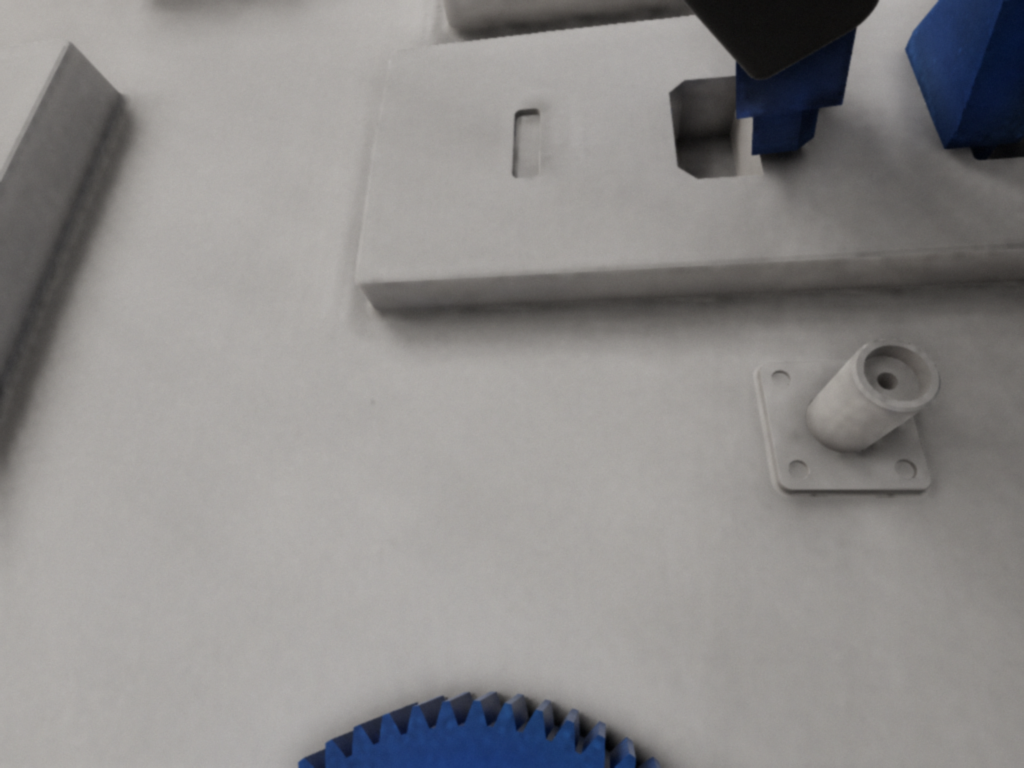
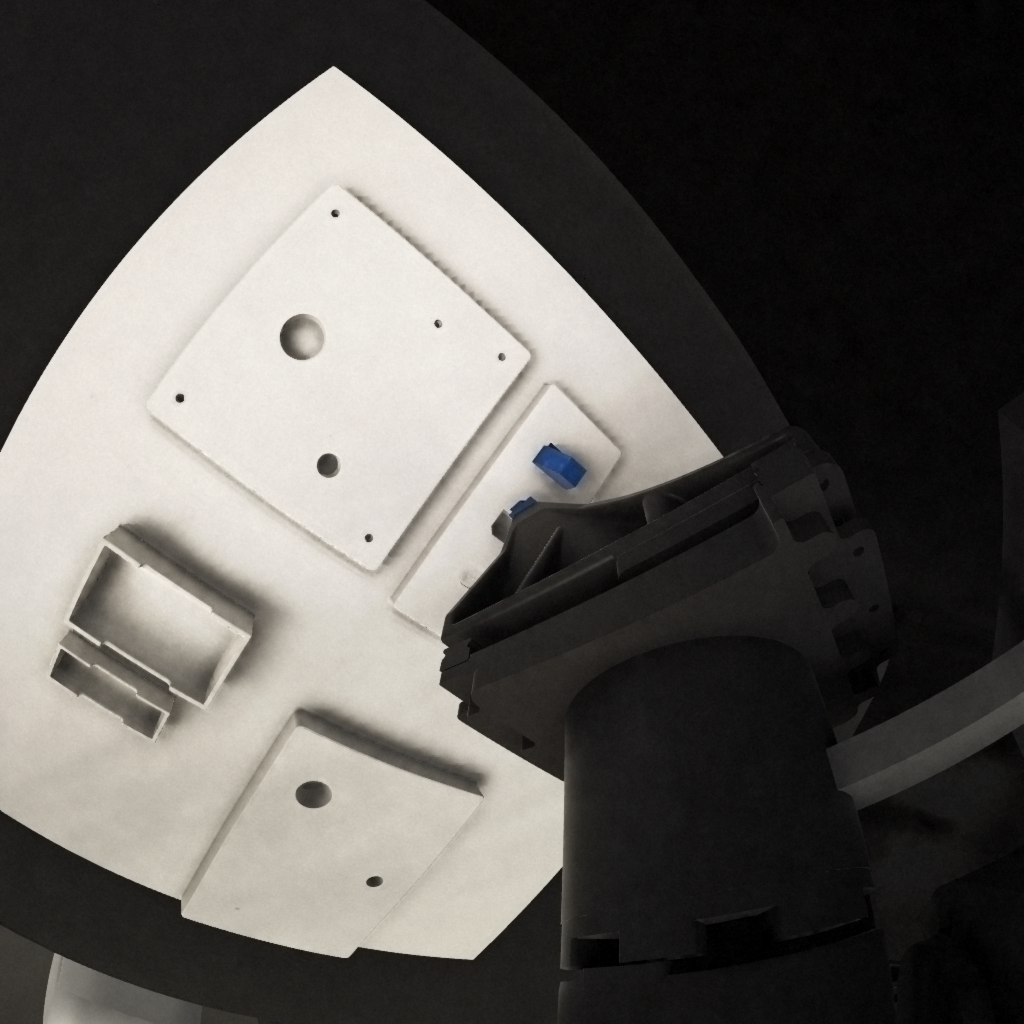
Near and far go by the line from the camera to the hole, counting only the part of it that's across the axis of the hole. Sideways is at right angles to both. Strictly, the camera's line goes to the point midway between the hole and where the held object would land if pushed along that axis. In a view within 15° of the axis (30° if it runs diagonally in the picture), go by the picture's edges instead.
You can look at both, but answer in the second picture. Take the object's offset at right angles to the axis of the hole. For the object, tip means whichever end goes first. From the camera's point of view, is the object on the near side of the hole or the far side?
The far side.
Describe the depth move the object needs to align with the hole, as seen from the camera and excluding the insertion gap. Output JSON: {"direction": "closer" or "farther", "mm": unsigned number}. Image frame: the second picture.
{"direction": "closer", "mm": 2.7}
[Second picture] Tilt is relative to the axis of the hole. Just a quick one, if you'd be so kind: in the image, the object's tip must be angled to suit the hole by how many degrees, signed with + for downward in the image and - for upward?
+10.6°
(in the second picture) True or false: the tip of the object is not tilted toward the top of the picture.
False
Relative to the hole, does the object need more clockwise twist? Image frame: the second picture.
No.
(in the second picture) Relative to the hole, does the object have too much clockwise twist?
Yes.
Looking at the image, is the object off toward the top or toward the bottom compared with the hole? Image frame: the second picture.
It's off toward the top of the image.
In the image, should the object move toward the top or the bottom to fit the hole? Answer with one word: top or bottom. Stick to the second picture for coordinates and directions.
bottom
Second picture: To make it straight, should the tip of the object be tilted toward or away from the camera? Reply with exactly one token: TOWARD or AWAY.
TOWARD
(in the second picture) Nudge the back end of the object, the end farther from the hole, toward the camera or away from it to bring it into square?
Away from it
